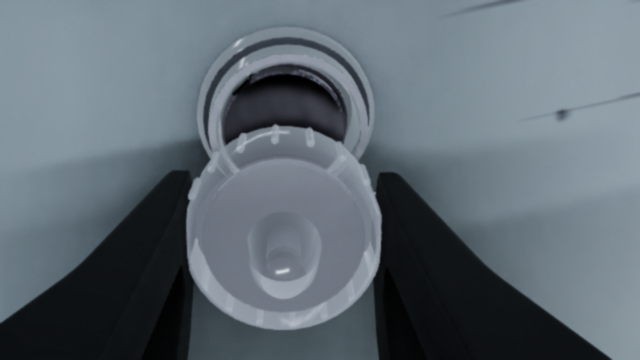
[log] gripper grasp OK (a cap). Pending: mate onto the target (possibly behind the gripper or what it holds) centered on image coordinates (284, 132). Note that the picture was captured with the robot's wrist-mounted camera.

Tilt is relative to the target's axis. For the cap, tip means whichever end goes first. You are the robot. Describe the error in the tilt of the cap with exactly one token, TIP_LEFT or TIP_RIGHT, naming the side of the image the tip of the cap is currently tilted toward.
TIP_RIGHT
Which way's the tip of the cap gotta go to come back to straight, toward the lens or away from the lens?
Toward
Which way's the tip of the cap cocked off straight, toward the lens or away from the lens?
Away
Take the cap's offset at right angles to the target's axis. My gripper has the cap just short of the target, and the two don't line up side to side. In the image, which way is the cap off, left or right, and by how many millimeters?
Left, 1.8 mm
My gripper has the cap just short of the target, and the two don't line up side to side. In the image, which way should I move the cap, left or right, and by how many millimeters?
Right, 1.8 mm
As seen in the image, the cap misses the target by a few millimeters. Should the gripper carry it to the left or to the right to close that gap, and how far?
To the right, 1.8 mm
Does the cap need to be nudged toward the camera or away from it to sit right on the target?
Toward it
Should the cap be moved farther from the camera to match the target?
No
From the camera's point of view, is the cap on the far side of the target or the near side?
The far side
